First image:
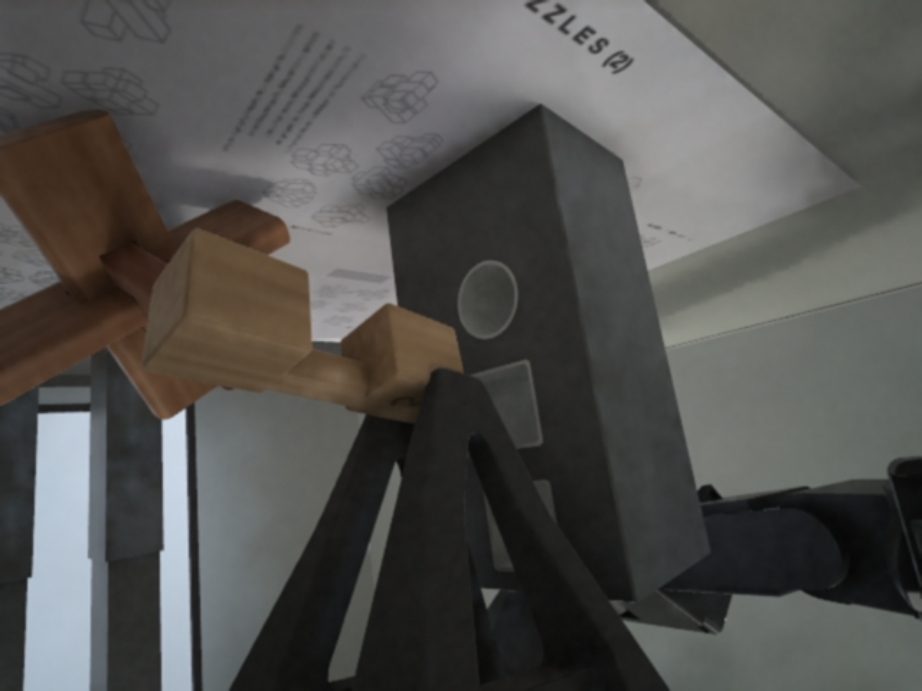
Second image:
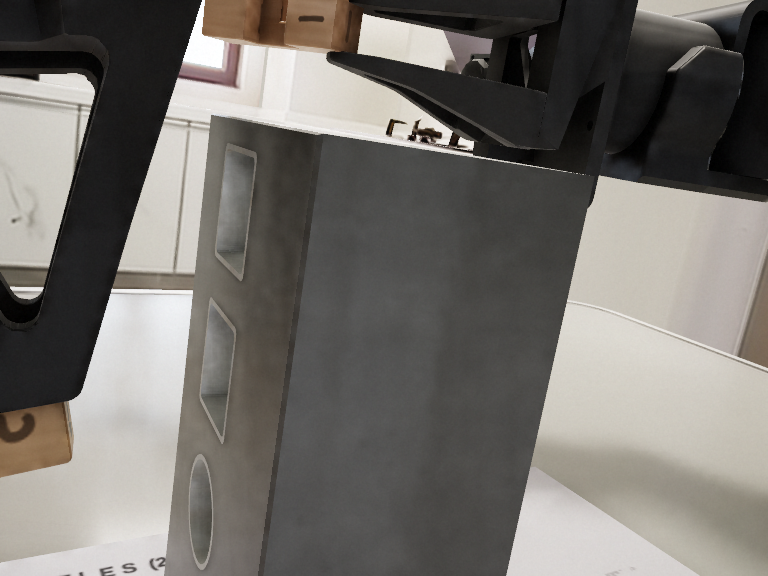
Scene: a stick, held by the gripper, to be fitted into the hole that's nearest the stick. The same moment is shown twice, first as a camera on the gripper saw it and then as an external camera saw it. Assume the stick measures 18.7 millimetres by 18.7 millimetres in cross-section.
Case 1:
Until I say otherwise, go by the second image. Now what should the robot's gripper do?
Tilt the stick's back end 10° up in the image and 5° toward the camera, pivoting on its leading end. Roll it 15° clockwise, as seen from its back end. Shift the stick 6.6 mm up in the image and 5.4 mm toward the camera. Then guide it straight in.
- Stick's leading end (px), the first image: (436,376)
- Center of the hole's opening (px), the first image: (502,408)
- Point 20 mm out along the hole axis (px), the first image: (453,410)
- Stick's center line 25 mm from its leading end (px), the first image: (352,352)
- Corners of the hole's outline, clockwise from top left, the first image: (470,378), (526,363), (539,441), (480,450)
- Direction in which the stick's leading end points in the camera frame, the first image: [0.69, 0.25, 0.68]
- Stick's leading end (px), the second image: (66,403)
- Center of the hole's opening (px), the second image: (216,367)
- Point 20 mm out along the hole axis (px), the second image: (110,367)
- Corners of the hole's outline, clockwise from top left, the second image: (210,301), (234,333), (222,439), (200,395)
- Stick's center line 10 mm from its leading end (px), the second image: (8,414)
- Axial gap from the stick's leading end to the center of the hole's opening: 27.1 mm
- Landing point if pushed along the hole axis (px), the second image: (209,399)
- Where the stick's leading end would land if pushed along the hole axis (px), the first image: (505,378)
